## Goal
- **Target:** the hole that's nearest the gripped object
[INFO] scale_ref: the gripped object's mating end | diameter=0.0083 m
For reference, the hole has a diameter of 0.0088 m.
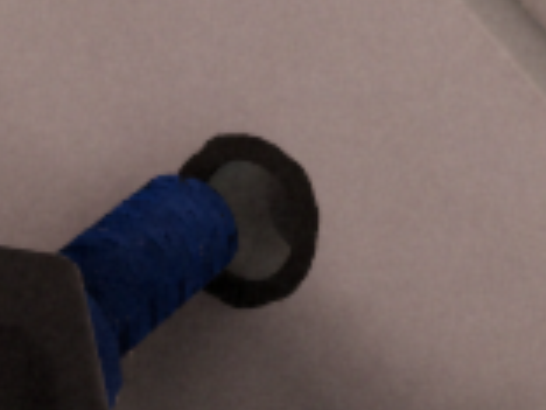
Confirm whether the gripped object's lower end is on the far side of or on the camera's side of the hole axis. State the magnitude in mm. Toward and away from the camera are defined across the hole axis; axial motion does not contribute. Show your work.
Leading end at (187, 224), hole at (243, 221)
Gap along the axis ≈ 2.3 mm
Pushed straight in, it lands at (205, 219)
Its miss has a component of 35.6 px away from the camera
Scale that way ≈ 11.22 px/mm
Offset = 35.6 / 11.22 = 3.2 mm
Final answer: 3.2 mm to the far side

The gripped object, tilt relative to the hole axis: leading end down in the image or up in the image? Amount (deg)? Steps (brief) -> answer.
Leading end at (187, 224)
10 mm back along its center line: (117, 282)
If it were straight, that would be at (103, 247)
The difference has a component of 37.0 px down in the image
At about 14.69 px/mm, that's 37.0 / 14.69 = 2.5 mm
Its rear end leans asin(2.5 / 10) = 14° that way, so its leading end points up in the image
Final answer: 14 deg up

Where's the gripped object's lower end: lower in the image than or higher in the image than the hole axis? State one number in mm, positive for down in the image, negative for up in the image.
-0.8
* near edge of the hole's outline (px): (292, 207)
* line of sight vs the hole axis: 35 deg
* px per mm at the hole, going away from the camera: 11.3
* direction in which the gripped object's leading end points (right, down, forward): [0.47, -0.31, 0.83]
